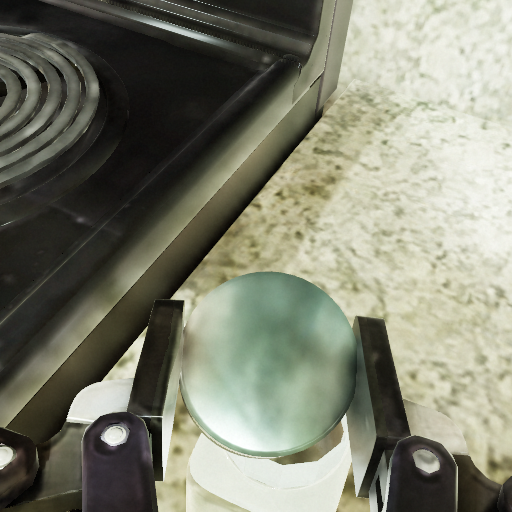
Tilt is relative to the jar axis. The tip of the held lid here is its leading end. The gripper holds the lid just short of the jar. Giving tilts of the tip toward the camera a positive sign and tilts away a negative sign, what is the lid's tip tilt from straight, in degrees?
-24°

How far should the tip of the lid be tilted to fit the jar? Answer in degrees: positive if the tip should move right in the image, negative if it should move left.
+4°

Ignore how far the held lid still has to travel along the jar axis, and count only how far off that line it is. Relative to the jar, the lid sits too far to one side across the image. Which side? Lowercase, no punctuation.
left
